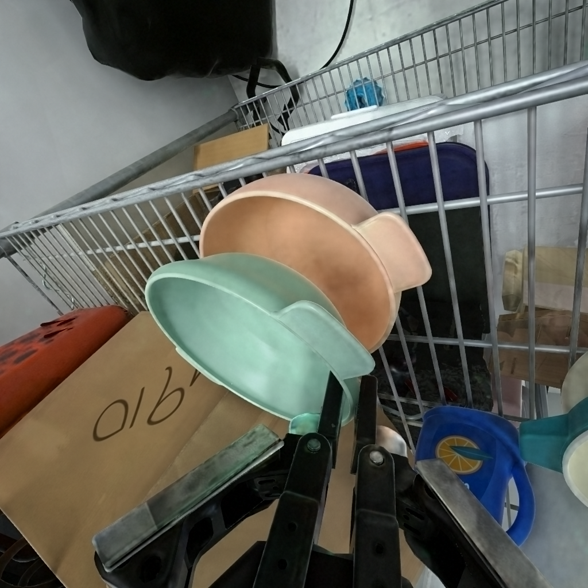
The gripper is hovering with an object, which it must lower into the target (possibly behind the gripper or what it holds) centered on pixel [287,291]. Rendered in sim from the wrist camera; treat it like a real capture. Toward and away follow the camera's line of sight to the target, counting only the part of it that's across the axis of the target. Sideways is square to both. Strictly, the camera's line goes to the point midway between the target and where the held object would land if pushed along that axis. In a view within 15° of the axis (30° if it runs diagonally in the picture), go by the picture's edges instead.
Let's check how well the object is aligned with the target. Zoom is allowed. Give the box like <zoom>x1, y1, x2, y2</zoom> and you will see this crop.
<zoom>110, 100, 460, 450</zoom>
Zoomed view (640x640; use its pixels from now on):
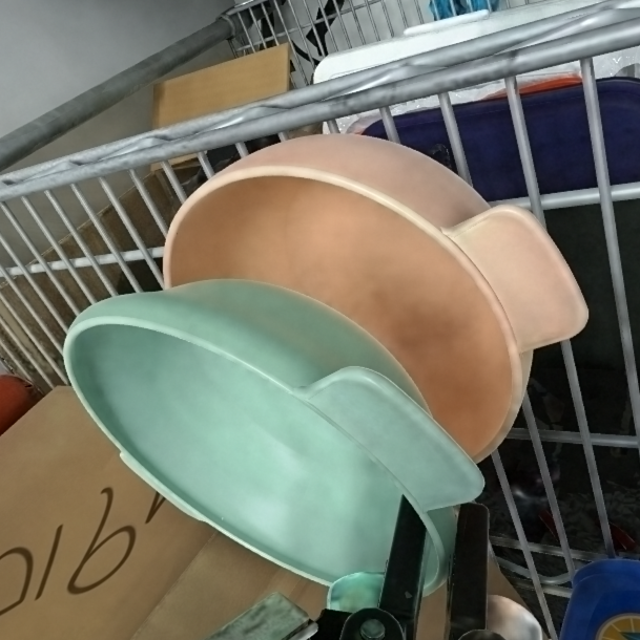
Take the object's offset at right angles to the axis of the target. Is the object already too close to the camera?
No
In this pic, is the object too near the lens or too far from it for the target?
Too far
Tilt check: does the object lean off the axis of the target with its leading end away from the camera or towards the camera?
Towards
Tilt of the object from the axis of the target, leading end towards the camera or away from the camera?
Towards
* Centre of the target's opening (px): x=325, y=350
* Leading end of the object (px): x=310, y=378
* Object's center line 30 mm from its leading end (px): x=257, y=455
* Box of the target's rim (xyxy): [169, 178, 512, 477]
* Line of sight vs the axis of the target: 50.2 degrees
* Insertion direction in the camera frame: [0.44, -0.63, 0.64]
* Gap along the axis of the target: 8.2 mm
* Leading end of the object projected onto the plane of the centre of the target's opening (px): x=322, y=361
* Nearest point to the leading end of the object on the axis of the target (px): x=313, y=367
